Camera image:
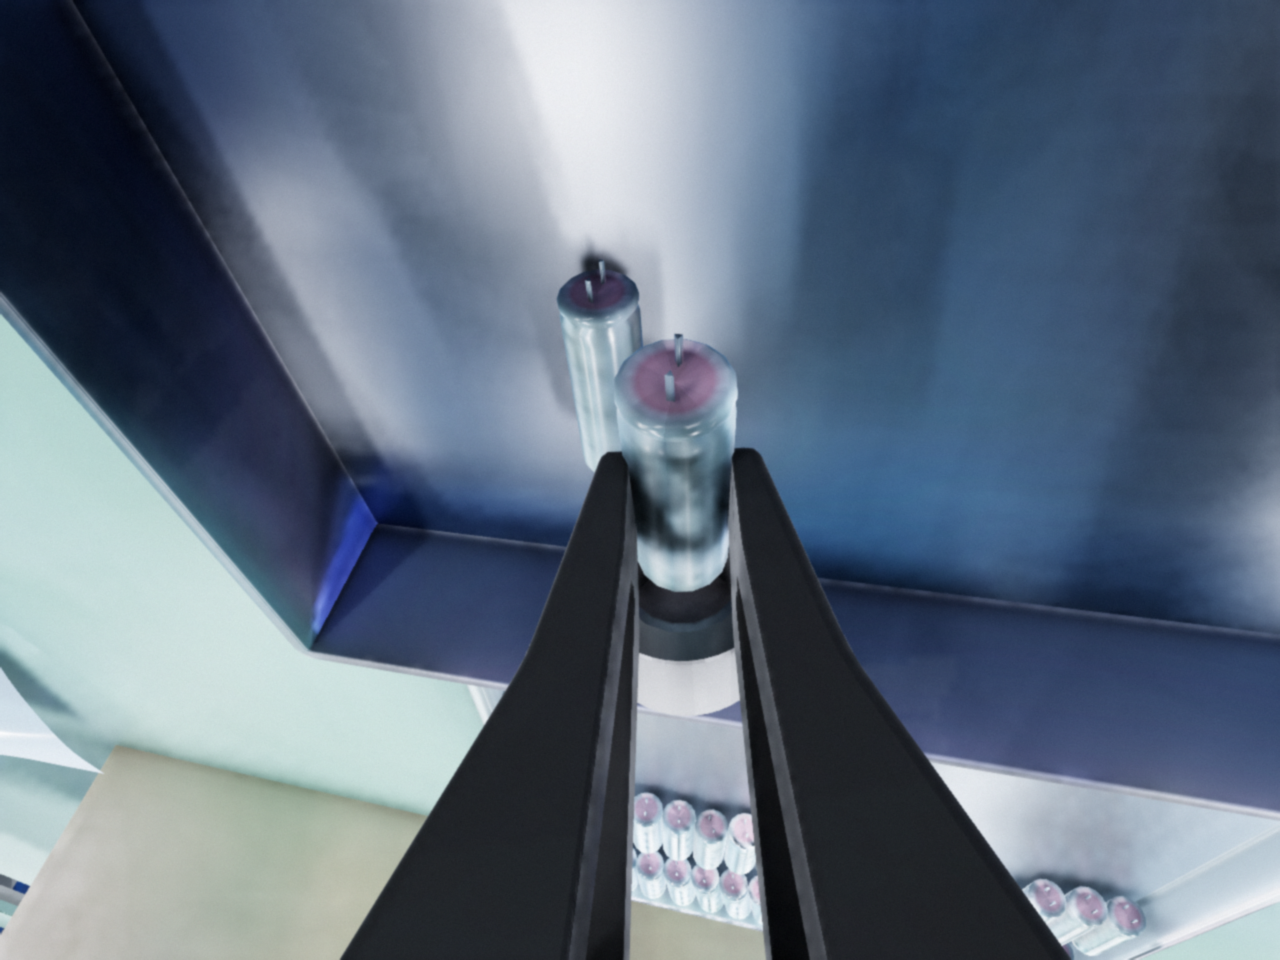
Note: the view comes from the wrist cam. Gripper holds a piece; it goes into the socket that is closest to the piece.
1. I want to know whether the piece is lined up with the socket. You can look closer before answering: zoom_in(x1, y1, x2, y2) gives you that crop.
zoom_in(470, 250, 950, 730)
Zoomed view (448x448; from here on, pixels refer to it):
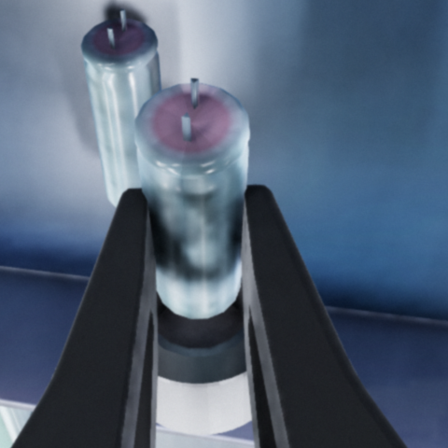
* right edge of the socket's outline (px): (250, 299)
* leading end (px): (198, 282)
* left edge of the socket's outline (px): (145, 306)
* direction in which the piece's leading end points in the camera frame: [0.06, 0.54, 0.84]
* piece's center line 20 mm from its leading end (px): (195, 216)
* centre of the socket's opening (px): (198, 303)
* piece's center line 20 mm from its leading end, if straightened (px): (192, 201)
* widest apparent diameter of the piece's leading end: 85 px
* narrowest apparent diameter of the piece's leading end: 74 px
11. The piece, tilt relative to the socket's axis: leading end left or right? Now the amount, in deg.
1° left
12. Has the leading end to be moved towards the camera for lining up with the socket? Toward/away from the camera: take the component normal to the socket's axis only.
yes
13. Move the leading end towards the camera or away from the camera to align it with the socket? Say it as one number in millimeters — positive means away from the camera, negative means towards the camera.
-2
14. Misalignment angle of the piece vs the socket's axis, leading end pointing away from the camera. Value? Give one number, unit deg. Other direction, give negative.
7
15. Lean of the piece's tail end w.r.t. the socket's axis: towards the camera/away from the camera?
towards
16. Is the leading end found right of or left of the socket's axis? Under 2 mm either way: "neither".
neither
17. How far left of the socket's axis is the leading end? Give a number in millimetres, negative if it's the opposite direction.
0
